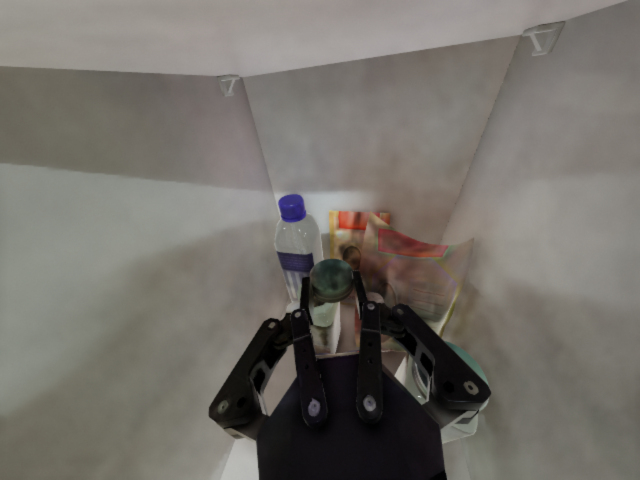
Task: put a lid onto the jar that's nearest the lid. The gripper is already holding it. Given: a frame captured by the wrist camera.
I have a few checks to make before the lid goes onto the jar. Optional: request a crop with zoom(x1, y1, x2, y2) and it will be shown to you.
zoom(270, 200, 400, 330)
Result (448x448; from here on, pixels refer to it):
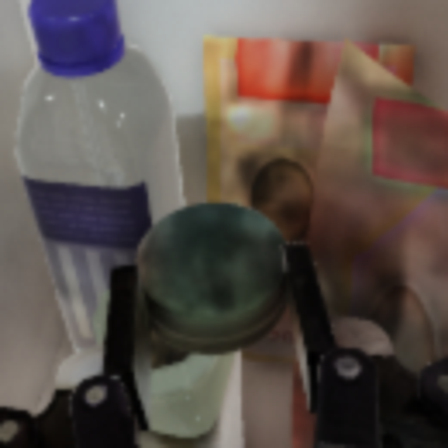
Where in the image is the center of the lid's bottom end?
(213,290)
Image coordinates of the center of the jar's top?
(154,316)
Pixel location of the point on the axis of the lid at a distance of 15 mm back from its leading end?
(210,255)
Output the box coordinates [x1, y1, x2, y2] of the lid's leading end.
[140, 235, 288, 355]
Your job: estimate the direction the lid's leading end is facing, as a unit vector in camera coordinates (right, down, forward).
[0.10, 0.79, 0.60]
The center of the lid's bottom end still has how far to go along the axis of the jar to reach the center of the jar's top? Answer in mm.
10 mm
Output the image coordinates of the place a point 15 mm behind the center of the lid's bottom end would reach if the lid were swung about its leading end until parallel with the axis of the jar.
(210,256)
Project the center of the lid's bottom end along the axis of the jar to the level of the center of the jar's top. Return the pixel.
(215,310)
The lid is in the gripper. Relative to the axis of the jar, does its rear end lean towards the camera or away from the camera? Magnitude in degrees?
away, 2°
